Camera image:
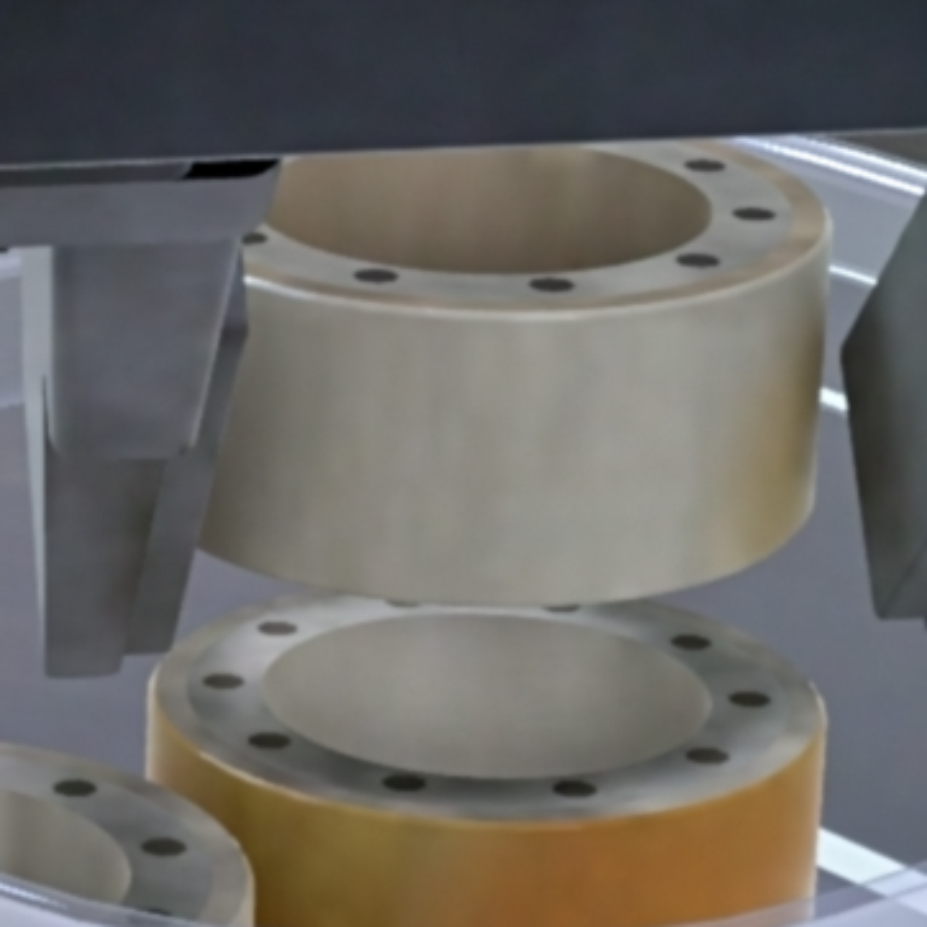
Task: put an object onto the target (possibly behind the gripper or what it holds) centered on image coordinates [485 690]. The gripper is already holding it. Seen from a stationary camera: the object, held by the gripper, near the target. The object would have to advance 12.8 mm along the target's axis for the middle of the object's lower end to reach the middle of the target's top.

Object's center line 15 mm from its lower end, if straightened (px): (478, 245)
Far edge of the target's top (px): (489, 573)
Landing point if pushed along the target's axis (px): (460, 682)
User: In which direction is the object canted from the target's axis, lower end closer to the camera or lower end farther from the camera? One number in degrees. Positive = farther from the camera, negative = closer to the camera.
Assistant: 1
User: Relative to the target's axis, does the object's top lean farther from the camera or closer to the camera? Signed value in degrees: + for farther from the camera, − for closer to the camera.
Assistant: -1
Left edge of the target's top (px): (146, 675)
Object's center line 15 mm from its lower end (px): (478, 247)
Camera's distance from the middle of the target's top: 30.3 cm
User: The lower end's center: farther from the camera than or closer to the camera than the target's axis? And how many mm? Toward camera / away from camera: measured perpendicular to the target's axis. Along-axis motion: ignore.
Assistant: Farther, 1.1 mm
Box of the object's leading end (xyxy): [129, 373, 813, 611]
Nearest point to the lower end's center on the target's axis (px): (493, 491)
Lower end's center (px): (468, 484)
